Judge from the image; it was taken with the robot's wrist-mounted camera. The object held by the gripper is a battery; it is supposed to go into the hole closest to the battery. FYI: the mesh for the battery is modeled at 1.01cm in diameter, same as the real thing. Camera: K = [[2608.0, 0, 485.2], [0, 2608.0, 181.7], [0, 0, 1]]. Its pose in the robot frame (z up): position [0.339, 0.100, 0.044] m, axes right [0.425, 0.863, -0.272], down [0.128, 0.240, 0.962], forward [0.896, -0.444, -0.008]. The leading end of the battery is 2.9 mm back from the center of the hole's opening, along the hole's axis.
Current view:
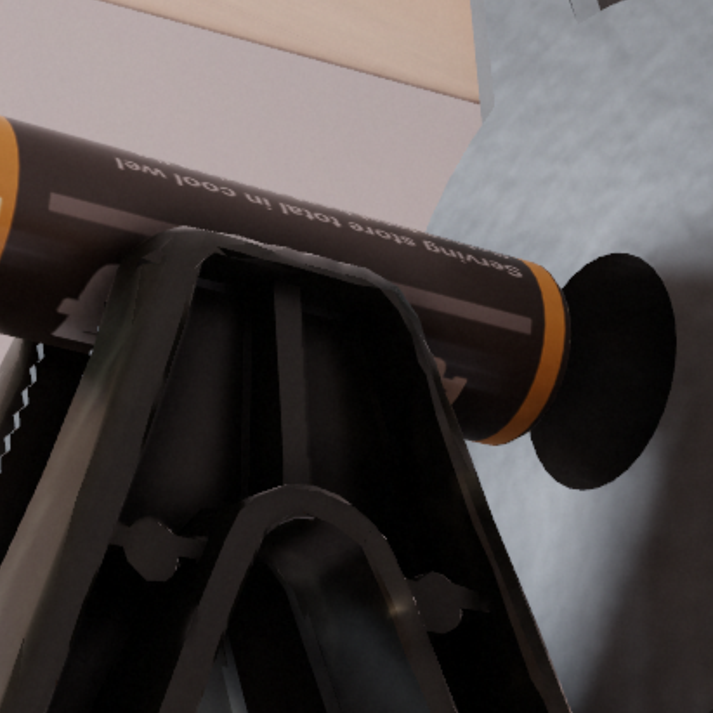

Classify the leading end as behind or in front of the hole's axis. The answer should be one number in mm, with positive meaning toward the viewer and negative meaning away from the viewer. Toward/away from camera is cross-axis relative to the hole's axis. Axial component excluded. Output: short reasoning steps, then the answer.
Leading end at [521, 356], hole at [598, 370]
Gap along the axis ≈ 2.9 mm
Pushed straight in, it lands at [564, 366]
Its miss has a component of 34.5 px away from the viewer
Scale that way ≈ 10.78 px/mm
Offset = 34.5 / 10.78 = 3.2 mm
Final answer: -3.2
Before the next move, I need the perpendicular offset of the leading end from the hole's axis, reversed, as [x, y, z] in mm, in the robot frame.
[-1.6, 2.7, -0.4]
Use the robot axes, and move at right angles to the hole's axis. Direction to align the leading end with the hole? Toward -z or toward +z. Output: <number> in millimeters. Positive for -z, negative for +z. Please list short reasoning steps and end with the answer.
Move toward the bottom of the picture ≈ -0.2 mm, along [-0.03, 0.05, 1.00]
Move away from the viewer ≈ -3.2 mm, along [0.51, -0.86, 0.06]
z: -0.2 × 1.0 + -3.2 × 0.06 = -0.4 mm
Final answer: +0.4
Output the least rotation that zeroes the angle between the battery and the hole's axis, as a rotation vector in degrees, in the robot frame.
[0, 0, 0]
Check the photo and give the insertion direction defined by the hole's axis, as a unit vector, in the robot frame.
[0.86, 0.51, 0.00]
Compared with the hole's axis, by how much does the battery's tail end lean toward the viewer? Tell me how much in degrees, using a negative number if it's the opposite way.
0
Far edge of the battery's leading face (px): [471, 343]
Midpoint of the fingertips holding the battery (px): [211, 301]
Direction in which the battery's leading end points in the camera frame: [0.81, 0.24, 0.54]
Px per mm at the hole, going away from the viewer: 11.0
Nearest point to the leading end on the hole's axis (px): [555, 359]
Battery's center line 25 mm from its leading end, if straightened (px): [113, 256]
